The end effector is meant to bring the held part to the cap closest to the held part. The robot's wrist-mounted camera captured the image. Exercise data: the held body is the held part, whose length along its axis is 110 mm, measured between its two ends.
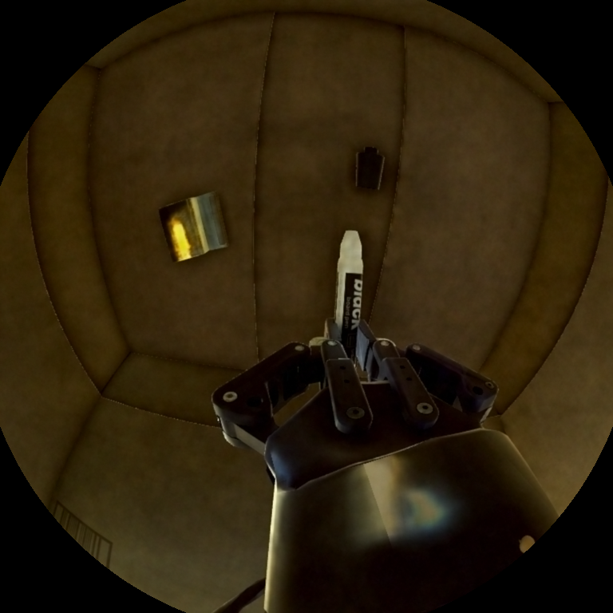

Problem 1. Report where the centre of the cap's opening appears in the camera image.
(367, 187)
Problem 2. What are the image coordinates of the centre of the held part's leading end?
(351, 231)
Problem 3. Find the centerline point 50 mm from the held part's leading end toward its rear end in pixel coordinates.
(348, 304)
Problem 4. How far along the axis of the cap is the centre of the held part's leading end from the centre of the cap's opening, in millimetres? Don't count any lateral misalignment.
31.8 mm
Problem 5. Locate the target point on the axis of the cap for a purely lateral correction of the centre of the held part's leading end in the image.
(361, 232)
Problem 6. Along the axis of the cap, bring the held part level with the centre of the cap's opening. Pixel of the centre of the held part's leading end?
(356, 185)
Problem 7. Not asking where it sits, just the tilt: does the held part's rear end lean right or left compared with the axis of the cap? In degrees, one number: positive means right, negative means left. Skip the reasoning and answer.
+6
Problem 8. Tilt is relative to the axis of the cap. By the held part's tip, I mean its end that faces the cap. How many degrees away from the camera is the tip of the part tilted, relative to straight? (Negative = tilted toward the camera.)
21°
